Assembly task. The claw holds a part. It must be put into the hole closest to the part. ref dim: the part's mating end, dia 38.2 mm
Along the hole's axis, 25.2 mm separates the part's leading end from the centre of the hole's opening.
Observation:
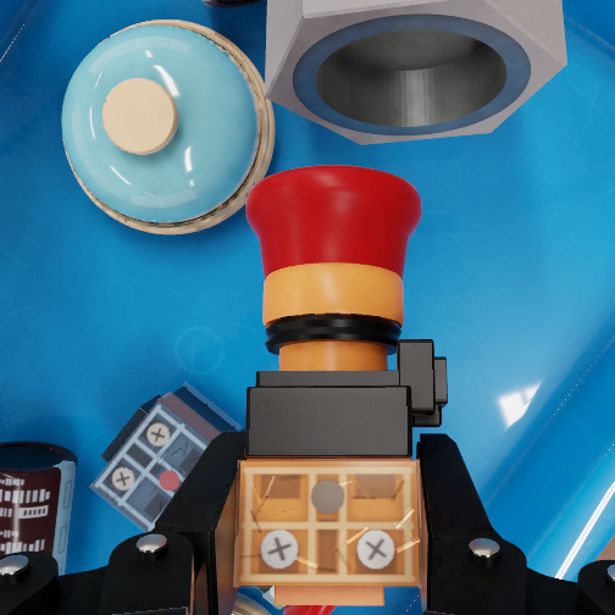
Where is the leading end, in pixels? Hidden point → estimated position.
[334, 191]
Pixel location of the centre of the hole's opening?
[410, 83]
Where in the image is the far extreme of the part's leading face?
[338, 218]
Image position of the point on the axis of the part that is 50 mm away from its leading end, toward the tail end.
[333, 422]
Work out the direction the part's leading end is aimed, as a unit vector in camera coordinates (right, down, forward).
[0.00, -0.97, 0.25]
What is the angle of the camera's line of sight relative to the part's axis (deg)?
69.3 degrees
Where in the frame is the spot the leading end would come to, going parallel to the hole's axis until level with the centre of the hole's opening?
[334, 88]
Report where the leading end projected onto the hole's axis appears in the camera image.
[413, 187]
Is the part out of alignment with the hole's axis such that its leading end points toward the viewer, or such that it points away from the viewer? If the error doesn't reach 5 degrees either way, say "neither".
neither
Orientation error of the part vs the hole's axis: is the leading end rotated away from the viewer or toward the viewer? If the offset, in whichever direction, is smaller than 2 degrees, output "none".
none
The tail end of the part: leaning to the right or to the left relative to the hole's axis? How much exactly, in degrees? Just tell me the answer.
Left, 0.3 degrees
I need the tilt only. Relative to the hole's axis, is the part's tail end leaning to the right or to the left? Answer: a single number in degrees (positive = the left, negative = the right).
0.3
